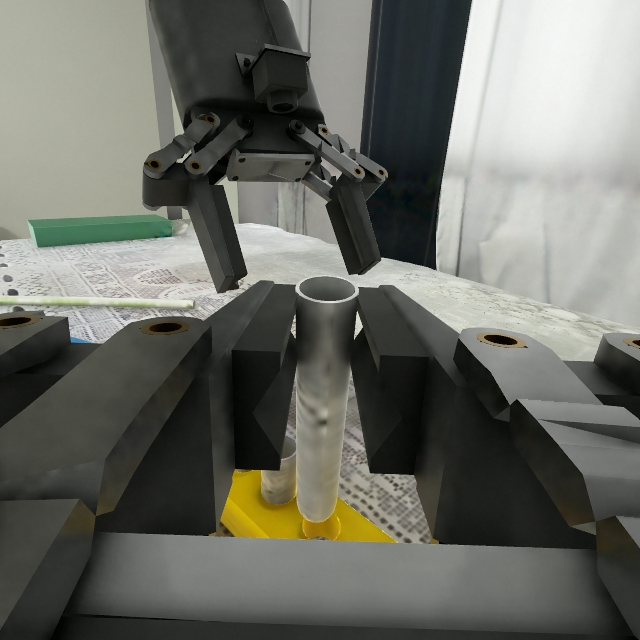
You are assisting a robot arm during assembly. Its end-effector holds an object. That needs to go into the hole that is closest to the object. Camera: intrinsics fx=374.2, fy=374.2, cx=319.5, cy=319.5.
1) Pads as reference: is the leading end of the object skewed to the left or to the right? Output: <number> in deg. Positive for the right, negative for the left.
0
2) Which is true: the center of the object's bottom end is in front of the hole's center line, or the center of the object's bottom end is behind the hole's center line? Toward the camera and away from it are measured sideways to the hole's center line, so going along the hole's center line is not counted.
In front
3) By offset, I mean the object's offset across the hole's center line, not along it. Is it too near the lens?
Yes
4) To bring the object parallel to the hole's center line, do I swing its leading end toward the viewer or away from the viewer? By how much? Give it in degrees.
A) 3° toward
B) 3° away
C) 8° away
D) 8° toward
D
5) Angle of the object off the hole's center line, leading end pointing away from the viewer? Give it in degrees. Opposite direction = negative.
+8
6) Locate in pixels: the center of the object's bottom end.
(316, 508)
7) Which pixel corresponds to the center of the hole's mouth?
(321, 525)
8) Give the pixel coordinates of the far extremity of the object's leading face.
(317, 493)
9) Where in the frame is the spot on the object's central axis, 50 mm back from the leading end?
(320, 418)
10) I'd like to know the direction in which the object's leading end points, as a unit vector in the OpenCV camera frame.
[-0.04, 0.86, 0.51]
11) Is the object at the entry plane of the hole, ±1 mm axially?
No
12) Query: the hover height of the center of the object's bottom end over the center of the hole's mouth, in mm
17.8 mm
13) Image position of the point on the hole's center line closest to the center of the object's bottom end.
(323, 495)
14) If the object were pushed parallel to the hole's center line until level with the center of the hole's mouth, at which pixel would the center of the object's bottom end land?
(314, 539)
